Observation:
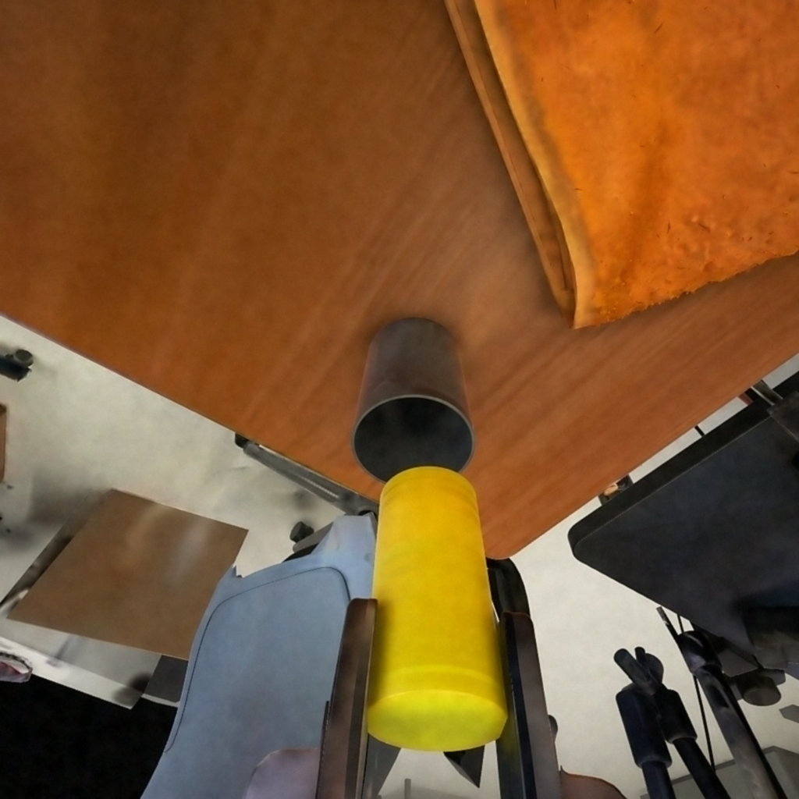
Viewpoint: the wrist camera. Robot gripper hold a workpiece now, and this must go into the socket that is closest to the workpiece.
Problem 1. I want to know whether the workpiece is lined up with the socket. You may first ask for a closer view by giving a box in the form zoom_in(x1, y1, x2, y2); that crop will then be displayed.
zoom_in(130, 320, 590, 780)
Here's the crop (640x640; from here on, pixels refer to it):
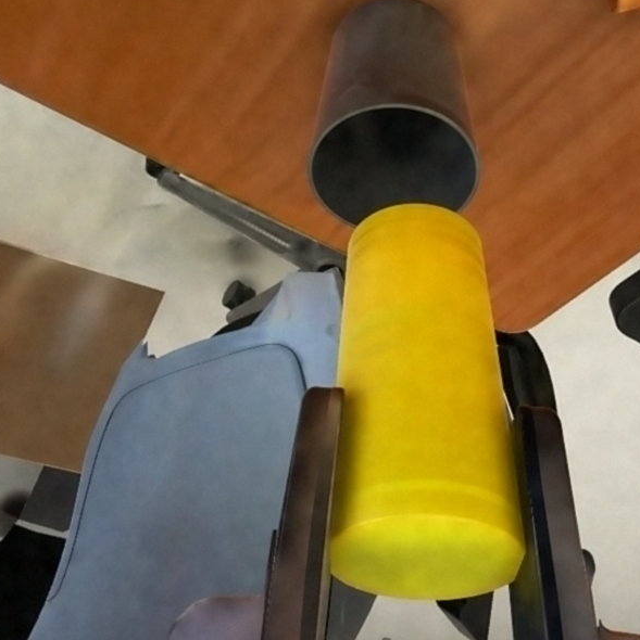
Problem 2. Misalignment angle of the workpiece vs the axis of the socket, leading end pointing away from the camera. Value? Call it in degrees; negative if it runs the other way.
0
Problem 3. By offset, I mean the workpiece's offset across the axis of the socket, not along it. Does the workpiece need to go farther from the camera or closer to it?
Closer to the camera, by 1.7 mm.
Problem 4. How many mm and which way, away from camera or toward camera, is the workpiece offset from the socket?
1.7 mm away from the camera.
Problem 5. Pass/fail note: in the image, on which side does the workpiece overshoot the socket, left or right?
Right
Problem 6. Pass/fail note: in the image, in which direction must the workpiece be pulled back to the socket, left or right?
Left
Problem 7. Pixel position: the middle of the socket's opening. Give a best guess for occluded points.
(393, 175)
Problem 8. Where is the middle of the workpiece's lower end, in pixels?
(414, 251)
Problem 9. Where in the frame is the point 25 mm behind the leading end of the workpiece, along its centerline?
(417, 351)
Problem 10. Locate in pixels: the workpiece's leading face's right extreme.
(481, 251)
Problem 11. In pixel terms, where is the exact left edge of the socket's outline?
(311, 175)
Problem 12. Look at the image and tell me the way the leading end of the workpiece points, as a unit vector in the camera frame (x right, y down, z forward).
[0.03, -0.57, 0.82]
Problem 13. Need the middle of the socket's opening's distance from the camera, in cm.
15.7 cm
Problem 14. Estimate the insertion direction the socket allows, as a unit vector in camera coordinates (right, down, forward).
[0.03, -0.57, 0.82]
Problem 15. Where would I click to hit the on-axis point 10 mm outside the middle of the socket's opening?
(393, 202)
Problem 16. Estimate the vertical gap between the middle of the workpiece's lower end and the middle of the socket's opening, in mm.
24.0 mm
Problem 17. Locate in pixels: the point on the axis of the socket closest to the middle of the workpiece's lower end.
(392, 246)
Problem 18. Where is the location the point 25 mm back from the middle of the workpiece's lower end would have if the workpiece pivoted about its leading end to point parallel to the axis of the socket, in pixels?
(417, 351)
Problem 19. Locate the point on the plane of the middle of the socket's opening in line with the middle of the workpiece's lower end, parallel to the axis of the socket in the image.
(412, 180)
